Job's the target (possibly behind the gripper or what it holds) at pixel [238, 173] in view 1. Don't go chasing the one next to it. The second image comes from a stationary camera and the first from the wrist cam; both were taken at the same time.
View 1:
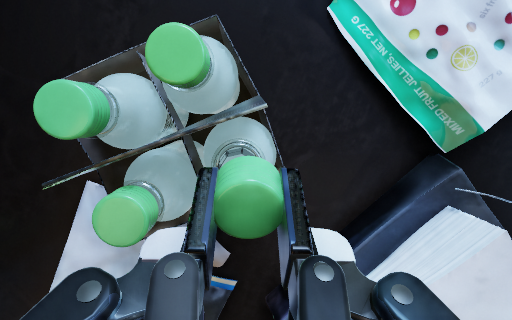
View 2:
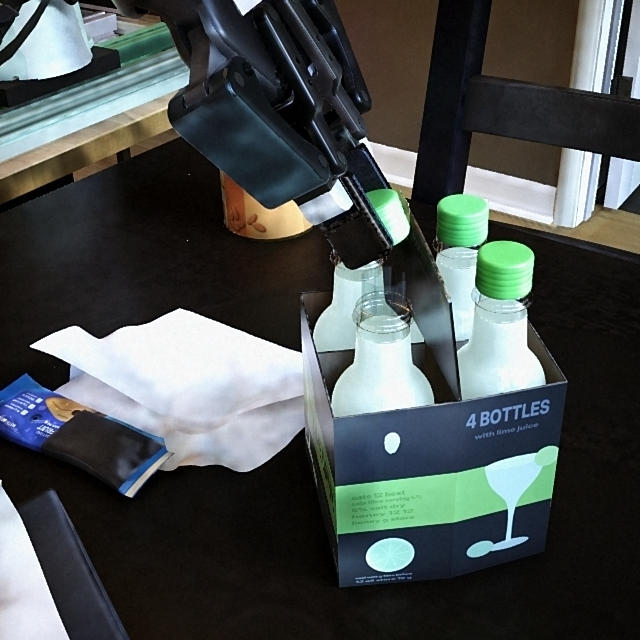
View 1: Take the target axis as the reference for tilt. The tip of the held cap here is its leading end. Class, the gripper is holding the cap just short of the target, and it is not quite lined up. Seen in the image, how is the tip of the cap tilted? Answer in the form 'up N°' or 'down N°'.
up 20.2°
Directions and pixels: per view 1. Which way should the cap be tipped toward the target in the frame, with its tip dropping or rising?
dropping
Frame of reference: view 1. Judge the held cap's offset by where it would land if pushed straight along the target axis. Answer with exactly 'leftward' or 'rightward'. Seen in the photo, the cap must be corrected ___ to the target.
leftward
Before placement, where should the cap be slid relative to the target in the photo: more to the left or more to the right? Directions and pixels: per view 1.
It should be slid more to the left.
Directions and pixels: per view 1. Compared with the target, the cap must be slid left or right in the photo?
Left
